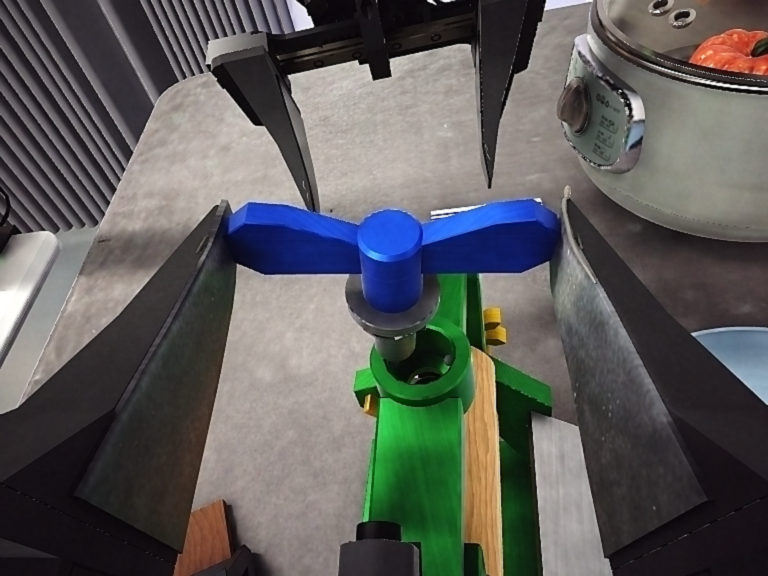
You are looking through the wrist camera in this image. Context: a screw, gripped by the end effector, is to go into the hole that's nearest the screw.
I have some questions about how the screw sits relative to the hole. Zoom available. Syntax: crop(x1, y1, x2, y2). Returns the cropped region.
crop(260, 180, 490, 410)
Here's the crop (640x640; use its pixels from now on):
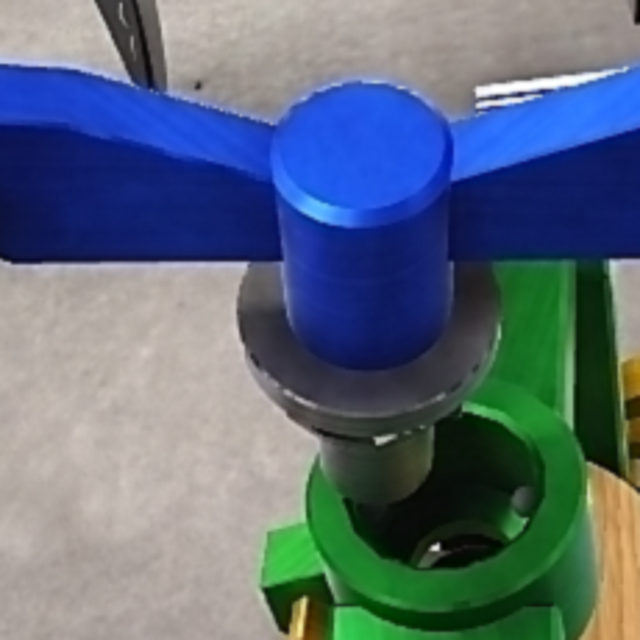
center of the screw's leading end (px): [376, 460]
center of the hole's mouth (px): [443, 483]
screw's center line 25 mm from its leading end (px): [370, 333]
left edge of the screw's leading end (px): [321, 471]
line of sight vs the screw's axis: 28 deg
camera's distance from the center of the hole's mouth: 16.5 cm
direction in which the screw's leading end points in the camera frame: [0.04, 0.56, 0.83]
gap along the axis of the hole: 1 mm
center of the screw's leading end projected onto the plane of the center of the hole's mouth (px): [378, 467]
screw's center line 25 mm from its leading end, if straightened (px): [333, 309]
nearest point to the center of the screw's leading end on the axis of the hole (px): [441, 476]
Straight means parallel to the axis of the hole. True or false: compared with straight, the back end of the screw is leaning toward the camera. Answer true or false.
true
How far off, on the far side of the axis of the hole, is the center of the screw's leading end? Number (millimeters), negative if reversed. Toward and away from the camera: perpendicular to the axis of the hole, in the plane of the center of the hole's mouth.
4
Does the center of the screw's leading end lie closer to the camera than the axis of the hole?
no
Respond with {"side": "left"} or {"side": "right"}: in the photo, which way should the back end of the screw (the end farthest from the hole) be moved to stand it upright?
{"side": "left"}
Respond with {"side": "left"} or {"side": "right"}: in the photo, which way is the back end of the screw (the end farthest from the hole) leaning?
{"side": "right"}
